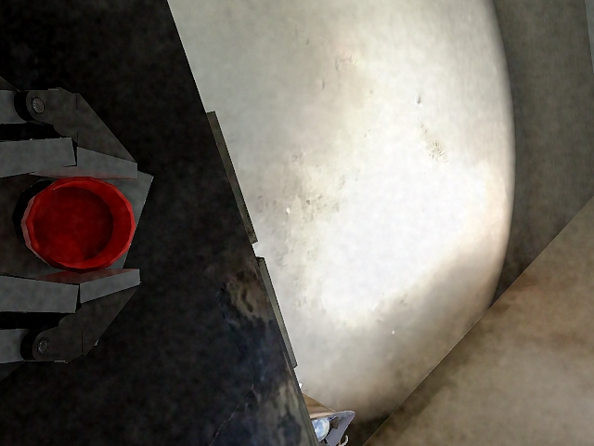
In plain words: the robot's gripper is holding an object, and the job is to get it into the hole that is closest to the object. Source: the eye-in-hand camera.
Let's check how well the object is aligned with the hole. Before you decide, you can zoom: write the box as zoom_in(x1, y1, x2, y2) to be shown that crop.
zoom_in(0, 150, 210, 360)
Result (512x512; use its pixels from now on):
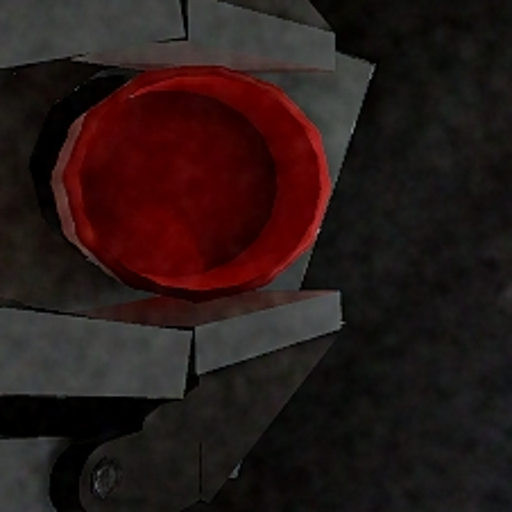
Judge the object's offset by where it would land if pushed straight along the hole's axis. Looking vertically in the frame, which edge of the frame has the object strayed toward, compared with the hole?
The bottom edge
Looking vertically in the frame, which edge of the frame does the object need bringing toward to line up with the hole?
The top edge
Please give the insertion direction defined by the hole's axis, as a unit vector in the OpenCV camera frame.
[-0.62, 0.00, 0.79]
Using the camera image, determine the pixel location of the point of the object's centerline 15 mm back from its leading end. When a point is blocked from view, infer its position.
(193, 183)
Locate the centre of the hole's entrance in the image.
(161, 169)
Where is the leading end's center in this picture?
(176, 184)
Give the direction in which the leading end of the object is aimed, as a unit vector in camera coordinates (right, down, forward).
[-0.62, 0.01, 0.79]
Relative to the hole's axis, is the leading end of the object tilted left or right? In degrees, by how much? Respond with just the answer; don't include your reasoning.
0°
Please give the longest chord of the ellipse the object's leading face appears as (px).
237
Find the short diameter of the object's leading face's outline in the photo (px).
206
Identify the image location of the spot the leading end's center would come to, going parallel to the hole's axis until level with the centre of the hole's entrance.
(174, 184)
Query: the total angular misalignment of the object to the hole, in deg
0
